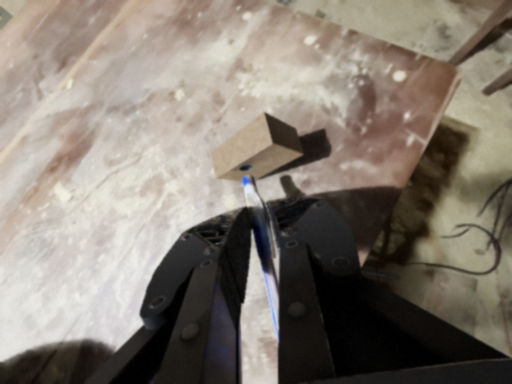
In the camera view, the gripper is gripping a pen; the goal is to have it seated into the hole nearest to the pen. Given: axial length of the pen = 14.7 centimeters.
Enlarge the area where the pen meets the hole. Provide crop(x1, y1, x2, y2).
crop(210, 160, 310, 260)
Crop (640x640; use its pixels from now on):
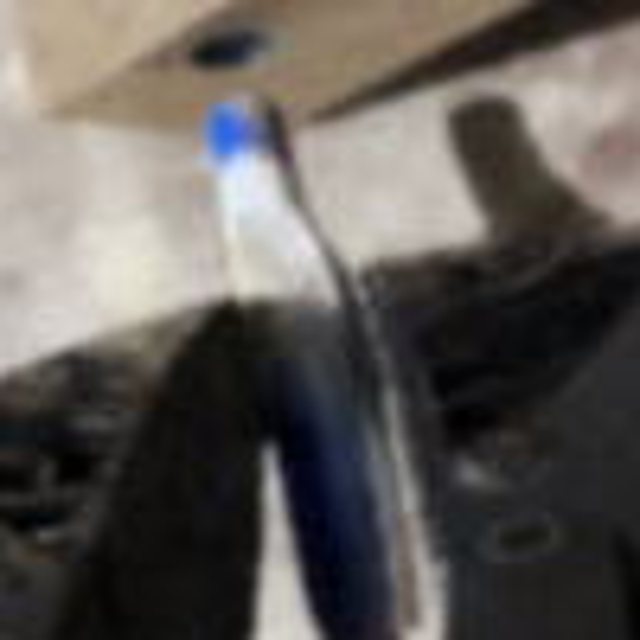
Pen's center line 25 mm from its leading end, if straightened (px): (291, 310)
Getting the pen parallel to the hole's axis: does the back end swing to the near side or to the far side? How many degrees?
11.4 degrees to the far side
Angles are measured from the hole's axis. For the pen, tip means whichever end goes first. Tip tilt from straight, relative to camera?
11.4° away from the camera.
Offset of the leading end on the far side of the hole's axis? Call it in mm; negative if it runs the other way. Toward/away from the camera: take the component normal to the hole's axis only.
1.8
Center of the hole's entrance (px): (232, 51)
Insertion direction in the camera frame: [-0.22, -0.94, 0.25]
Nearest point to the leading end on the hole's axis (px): (243, 99)
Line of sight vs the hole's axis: 68.7 degrees
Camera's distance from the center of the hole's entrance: 15.7 cm
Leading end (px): (243, 104)
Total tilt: 11.5 degrees
